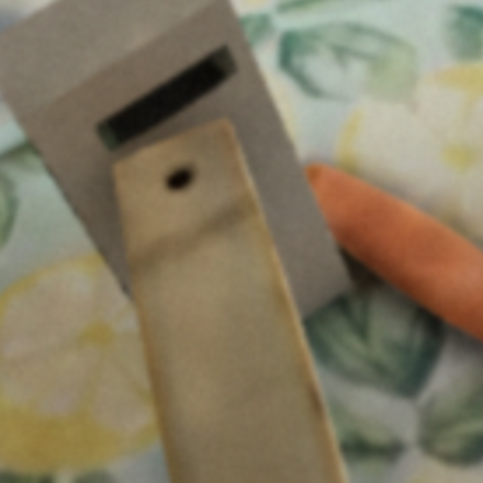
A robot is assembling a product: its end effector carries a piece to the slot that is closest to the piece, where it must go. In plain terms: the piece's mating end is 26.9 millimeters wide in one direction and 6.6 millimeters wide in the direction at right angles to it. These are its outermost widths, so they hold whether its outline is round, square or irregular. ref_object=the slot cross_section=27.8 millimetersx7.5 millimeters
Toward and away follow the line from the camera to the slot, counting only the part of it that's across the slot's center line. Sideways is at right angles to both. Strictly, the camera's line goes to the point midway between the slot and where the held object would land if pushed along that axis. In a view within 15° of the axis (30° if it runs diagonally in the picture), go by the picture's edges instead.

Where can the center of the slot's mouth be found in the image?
(168, 99)
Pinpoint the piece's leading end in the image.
(171, 146)
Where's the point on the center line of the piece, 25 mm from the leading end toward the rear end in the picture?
(194, 233)
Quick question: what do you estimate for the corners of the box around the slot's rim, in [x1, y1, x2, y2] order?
[109, 55, 224, 141]
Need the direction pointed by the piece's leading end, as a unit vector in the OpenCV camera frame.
[-0.18, -0.55, 0.81]
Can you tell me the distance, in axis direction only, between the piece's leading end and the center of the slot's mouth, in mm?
6
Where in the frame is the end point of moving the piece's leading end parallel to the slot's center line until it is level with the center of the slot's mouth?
(159, 131)
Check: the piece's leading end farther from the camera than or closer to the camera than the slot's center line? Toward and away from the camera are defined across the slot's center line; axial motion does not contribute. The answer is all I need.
farther
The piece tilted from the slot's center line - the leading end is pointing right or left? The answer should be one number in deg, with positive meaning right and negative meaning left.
+15
